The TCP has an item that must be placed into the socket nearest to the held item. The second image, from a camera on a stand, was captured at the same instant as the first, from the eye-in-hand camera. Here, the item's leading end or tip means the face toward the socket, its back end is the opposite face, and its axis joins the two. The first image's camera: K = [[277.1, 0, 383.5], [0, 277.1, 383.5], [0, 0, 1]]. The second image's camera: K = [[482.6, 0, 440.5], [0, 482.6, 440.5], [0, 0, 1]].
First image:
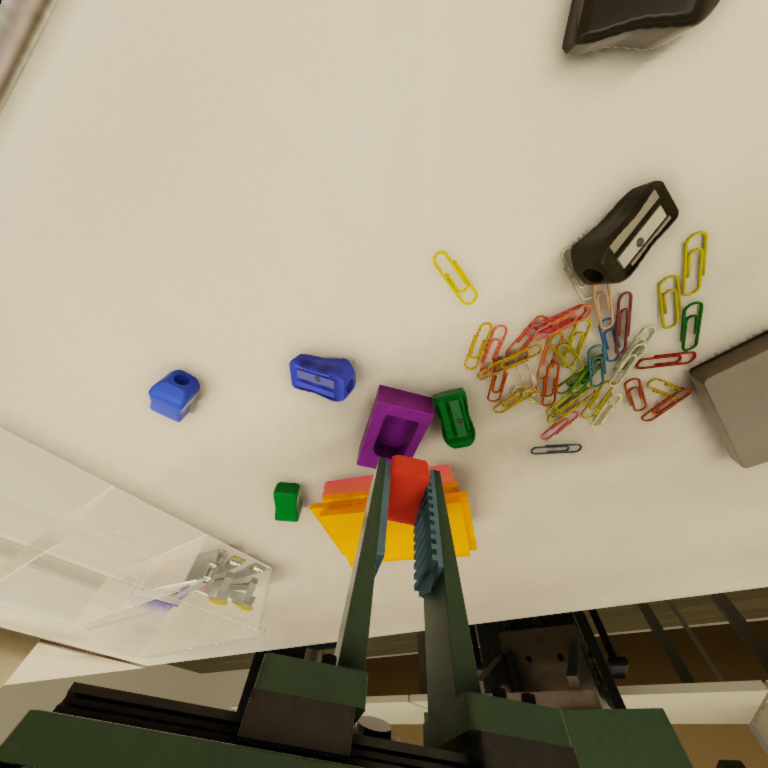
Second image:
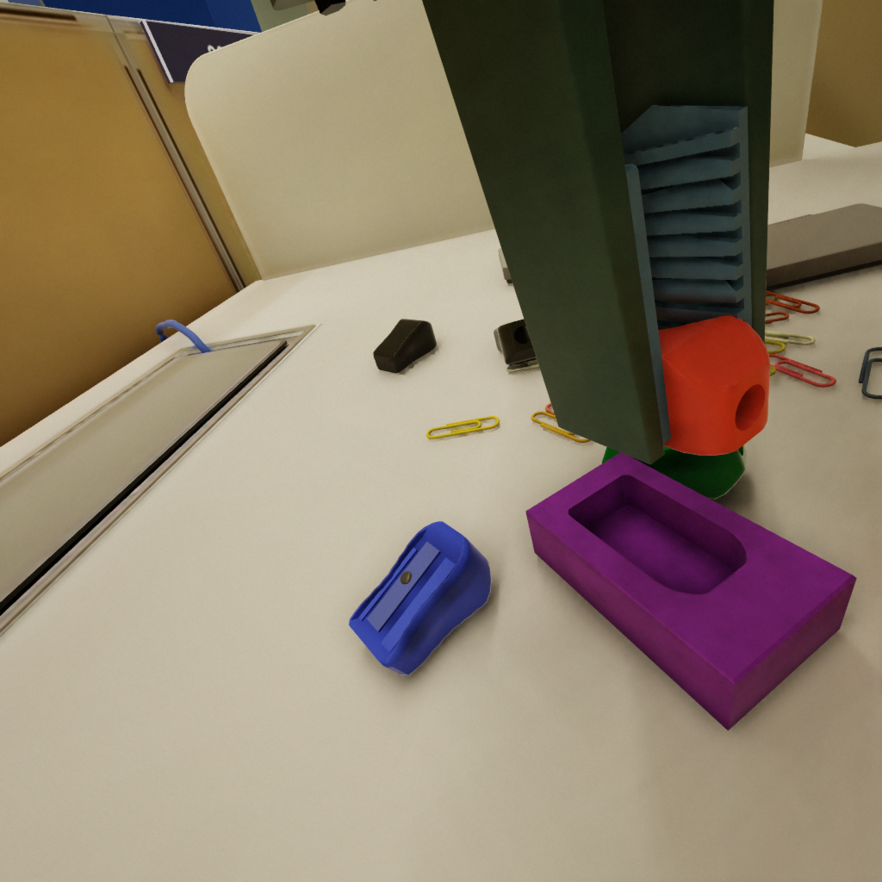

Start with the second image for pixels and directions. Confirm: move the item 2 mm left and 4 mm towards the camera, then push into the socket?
No. Swing the item's back end 4° right, pivoting on its leading end. Twist it 3° clockwise, as seen from its back end. Then make that move, and slide it straight in.
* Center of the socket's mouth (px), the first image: [394, 439]
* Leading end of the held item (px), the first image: [402, 479]
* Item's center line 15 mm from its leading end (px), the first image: [402, 504]
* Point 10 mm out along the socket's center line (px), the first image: [393, 451]
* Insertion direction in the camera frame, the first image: [0.05, -0.57, 0.82]
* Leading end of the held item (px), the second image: [663, 412]
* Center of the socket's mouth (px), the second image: [653, 529]
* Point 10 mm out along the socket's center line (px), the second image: [652, 497]
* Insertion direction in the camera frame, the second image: [0.25, 0.80, 0.54]
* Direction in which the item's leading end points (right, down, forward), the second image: [0.31, 0.80, 0.51]
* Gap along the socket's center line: 29 mm
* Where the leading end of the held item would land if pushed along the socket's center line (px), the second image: [663, 515]
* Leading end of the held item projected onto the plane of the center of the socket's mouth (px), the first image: [402, 439]
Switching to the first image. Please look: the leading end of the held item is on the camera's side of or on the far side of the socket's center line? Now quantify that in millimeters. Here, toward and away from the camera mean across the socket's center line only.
0 mm
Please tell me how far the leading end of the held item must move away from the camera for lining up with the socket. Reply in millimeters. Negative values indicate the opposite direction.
0
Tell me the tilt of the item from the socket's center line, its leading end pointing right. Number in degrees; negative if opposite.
1
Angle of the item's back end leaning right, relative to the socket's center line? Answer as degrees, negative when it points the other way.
-1
